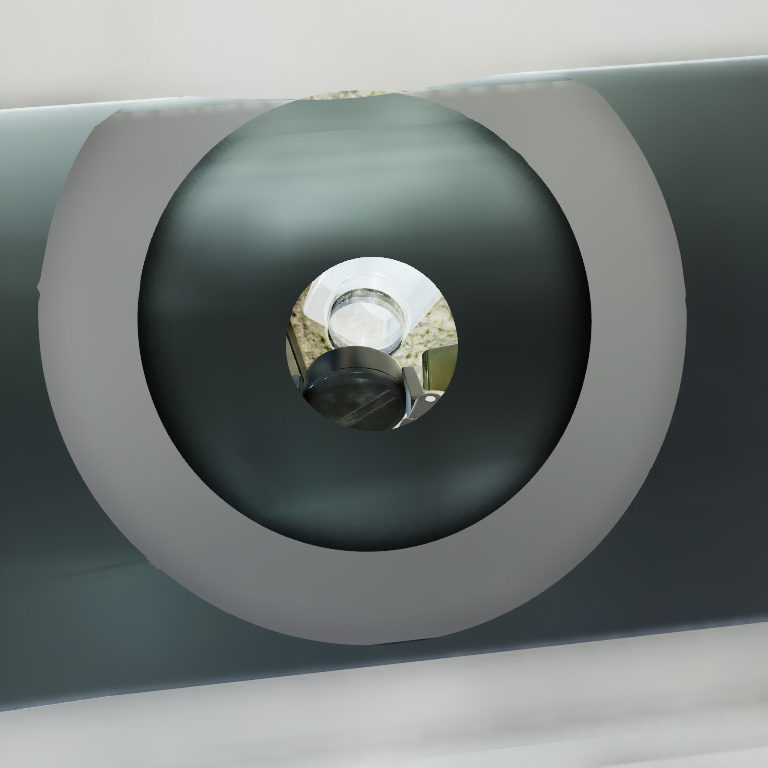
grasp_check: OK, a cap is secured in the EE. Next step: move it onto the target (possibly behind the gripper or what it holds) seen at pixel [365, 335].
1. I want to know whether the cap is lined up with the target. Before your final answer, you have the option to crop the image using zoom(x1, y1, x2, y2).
zoom(250, 240, 450, 440)
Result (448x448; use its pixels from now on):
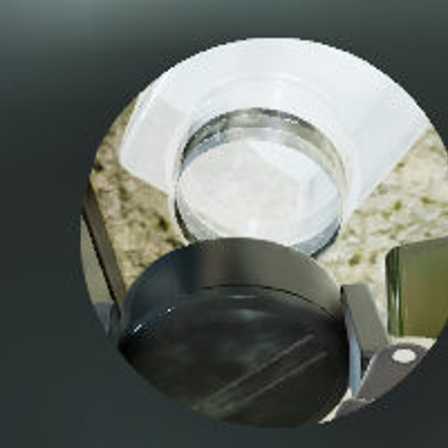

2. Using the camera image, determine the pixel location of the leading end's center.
(234, 320)

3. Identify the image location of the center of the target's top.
(257, 213)

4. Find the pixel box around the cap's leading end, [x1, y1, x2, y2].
[122, 234, 344, 390]

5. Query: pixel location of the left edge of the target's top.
(167, 198)

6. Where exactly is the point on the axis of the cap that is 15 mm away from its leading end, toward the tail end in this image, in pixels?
(236, 366)

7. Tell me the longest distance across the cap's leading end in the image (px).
223 px

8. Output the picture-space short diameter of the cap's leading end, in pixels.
156 px

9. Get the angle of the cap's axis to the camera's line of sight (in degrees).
46°

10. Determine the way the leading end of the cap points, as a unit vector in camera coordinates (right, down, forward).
[-0.08, -0.72, 0.69]

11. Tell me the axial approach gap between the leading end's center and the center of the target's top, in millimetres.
34.6 mm

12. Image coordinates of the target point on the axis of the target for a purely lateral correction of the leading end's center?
(244, 301)

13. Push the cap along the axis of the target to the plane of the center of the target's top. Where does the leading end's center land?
(248, 232)

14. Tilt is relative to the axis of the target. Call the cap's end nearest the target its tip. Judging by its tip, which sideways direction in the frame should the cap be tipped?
Right

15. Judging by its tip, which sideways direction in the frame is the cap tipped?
Left

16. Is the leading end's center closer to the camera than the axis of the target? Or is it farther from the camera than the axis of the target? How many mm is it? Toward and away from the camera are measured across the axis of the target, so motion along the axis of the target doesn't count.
Farther, 7.1 mm

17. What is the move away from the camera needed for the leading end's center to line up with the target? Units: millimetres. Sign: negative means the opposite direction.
-7.1
